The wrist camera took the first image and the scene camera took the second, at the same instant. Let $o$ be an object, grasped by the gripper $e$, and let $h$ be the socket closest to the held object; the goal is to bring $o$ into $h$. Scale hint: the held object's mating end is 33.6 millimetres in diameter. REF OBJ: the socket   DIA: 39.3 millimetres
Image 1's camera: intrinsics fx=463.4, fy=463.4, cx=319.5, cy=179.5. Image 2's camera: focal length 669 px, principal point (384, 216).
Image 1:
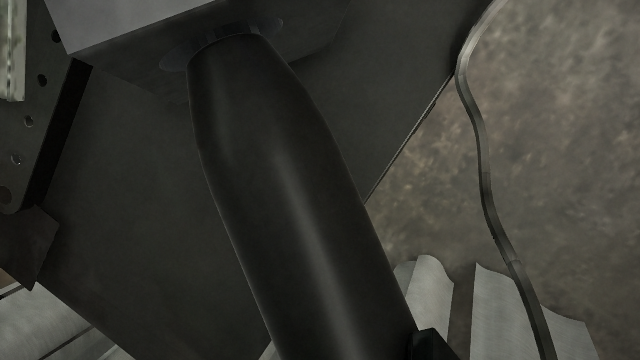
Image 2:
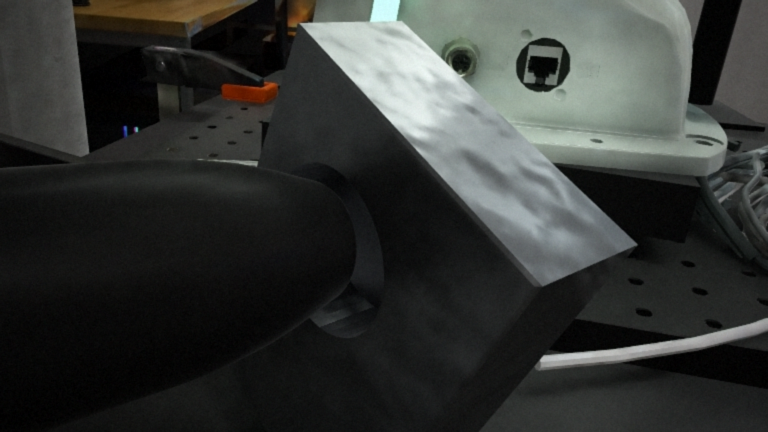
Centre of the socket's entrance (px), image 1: (222, 46)
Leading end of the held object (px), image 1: (225, 51)
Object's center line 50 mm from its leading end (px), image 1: (291, 210)
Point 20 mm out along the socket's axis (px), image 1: (247, 108)
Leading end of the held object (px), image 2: (320, 240)
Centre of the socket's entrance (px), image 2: (324, 251)
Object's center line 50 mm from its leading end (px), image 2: (78, 286)
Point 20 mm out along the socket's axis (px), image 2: (243, 274)
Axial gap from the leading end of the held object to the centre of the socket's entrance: 3.0 mm
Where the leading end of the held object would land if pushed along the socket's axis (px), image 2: (331, 237)
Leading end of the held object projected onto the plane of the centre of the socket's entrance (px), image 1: (221, 41)
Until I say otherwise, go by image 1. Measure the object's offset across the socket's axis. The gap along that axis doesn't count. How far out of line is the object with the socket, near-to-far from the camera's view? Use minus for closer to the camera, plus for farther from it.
-4.9 mm
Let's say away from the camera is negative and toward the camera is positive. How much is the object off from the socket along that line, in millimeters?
+4.9 mm
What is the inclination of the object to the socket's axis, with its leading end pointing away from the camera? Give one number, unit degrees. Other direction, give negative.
+7
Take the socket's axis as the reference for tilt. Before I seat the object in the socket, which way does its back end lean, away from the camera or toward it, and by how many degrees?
Toward the camera, by 7 degrees.
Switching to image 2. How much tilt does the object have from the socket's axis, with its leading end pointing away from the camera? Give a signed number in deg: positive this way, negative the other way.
+7
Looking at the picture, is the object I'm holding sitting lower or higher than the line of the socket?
higher
